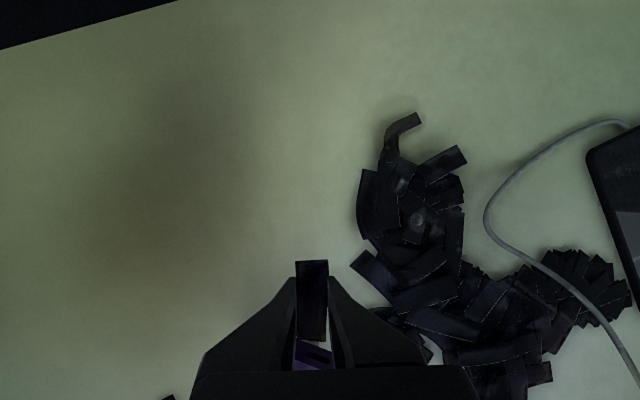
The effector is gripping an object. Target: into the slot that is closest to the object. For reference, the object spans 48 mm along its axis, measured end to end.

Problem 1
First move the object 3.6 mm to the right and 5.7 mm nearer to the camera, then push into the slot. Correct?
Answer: No. Swing the object's back end 15 deg to the right, pivoting on its leading end. Then make that move, and push it straight in.
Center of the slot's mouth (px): (313, 355)
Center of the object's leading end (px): (311, 340)
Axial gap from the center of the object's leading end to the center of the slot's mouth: 2.9 mm
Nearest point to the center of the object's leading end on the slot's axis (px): (314, 351)
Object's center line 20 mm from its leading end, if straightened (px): (322, 311)
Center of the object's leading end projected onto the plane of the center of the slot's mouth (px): (309, 344)
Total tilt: 15 deg
